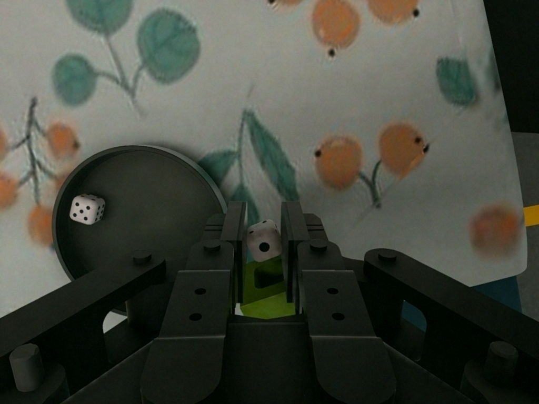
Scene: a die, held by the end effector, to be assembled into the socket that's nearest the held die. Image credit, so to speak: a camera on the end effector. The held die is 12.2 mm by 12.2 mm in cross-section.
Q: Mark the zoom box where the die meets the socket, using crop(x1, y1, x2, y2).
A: crop(210, 220, 330, 340)
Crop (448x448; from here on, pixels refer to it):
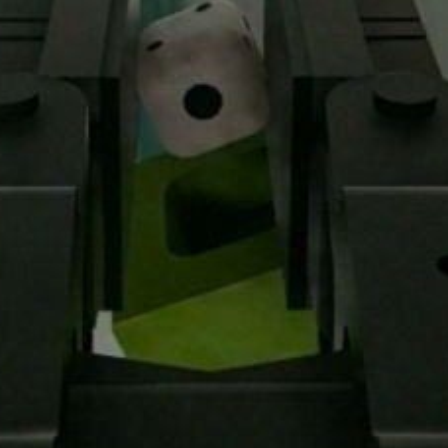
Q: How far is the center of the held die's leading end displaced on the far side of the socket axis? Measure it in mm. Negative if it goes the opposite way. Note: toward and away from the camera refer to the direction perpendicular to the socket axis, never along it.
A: 2.8
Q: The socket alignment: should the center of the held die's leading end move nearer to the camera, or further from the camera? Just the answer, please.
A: nearer
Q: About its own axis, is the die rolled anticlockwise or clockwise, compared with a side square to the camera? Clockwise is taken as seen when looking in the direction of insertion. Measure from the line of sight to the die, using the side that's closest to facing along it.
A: clockwise
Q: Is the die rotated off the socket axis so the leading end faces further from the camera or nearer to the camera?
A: nearer
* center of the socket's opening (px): (227, 199)
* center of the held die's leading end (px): (225, 126)
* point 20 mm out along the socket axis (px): (157, 48)
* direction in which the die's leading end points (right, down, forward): [0.39, 0.87, 0.30]
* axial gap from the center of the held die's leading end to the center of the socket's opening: 6.4 mm
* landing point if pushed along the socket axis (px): (246, 172)
